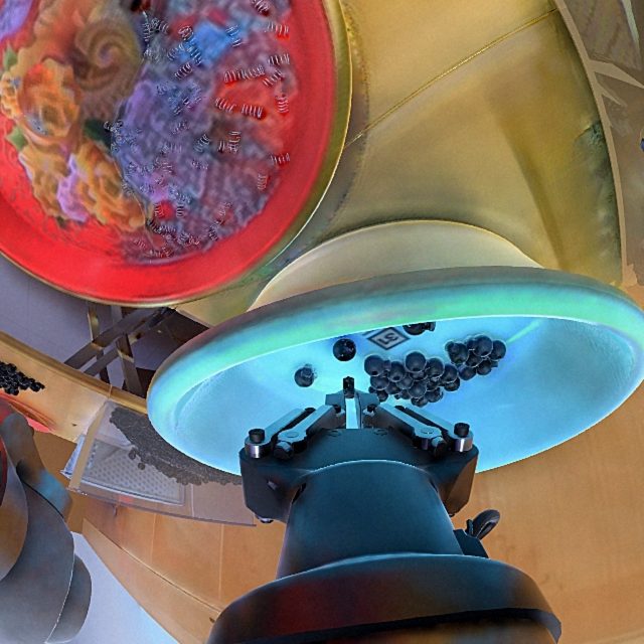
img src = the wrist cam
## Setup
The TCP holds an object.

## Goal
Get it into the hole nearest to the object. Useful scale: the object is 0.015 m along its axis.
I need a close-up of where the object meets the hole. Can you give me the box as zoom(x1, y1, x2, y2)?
zoom(310, 320, 420, 430)
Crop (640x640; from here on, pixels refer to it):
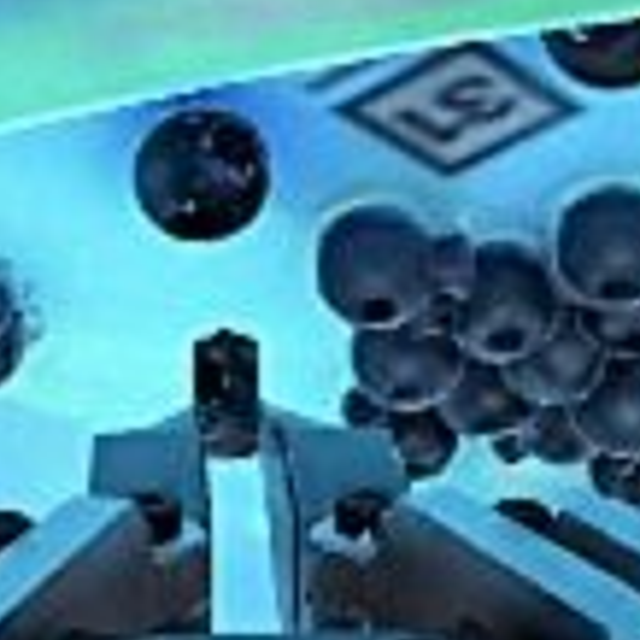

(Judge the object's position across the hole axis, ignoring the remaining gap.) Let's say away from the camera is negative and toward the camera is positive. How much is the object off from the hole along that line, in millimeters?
-2.4 mm

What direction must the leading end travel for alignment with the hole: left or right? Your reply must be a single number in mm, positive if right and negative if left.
-2.0

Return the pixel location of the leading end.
x=224, y=332

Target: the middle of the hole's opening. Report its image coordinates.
x=203, y=221

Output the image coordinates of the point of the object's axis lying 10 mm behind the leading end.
x=227, y=406

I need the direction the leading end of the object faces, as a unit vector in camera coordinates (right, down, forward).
[0.01, -0.81, 0.59]

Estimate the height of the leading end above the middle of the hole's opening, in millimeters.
14.6
